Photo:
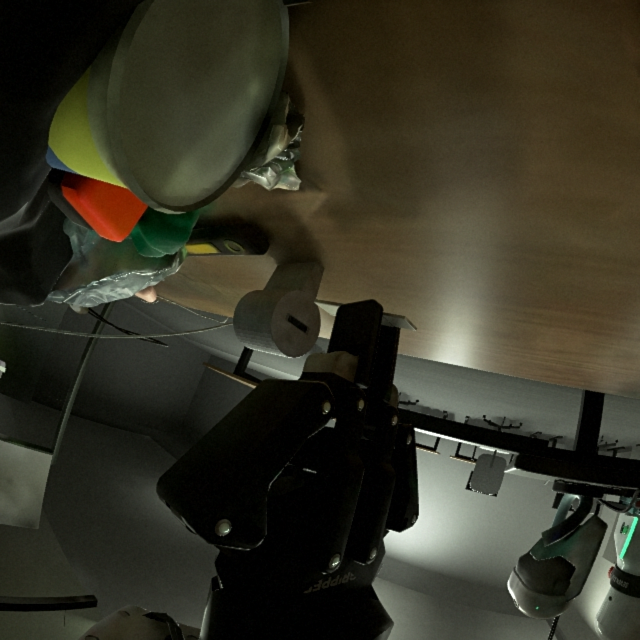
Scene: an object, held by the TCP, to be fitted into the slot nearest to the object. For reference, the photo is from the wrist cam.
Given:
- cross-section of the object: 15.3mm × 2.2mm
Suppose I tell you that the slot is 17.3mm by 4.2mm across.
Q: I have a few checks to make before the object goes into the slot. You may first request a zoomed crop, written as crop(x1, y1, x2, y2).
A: crop(220, 180, 430, 390)
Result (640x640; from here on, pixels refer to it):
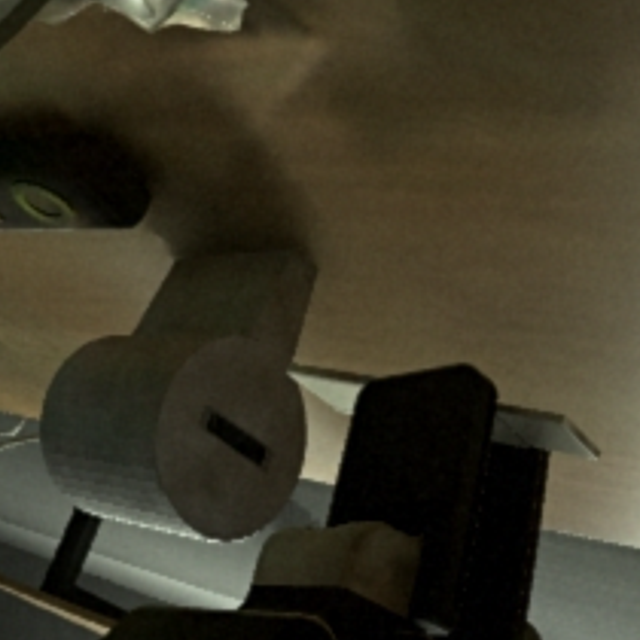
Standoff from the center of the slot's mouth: 25 mm

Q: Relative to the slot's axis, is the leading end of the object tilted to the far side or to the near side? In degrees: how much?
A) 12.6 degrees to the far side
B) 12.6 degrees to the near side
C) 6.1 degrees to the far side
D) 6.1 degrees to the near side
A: C

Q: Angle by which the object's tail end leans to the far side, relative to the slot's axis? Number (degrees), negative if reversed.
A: -6.1
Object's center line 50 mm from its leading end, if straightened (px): [572, 400]
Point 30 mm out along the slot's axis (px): [353, 451]
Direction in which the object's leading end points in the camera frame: [-0.65, -0.16, 0.75]

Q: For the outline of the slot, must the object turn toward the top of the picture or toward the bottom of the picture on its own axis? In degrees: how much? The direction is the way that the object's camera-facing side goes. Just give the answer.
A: Up, 0.7 degrees
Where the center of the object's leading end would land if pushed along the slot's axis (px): [217, 382]

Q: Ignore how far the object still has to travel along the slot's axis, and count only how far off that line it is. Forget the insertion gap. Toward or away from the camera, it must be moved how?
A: Away from the camera

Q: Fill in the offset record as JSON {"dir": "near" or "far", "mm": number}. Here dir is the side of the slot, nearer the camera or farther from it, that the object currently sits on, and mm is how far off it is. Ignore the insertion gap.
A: {"dir": "near", "mm": 6}
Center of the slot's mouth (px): [237, 439]

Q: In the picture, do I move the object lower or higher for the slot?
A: Move it lower in the picture.

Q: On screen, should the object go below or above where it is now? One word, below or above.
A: below
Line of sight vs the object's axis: 41.9 degrees
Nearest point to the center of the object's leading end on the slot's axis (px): [333, 449]
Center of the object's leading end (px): [313, 387]

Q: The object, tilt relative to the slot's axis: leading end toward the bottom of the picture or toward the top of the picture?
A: Up
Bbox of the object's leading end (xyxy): [282, 360, 343, 412]
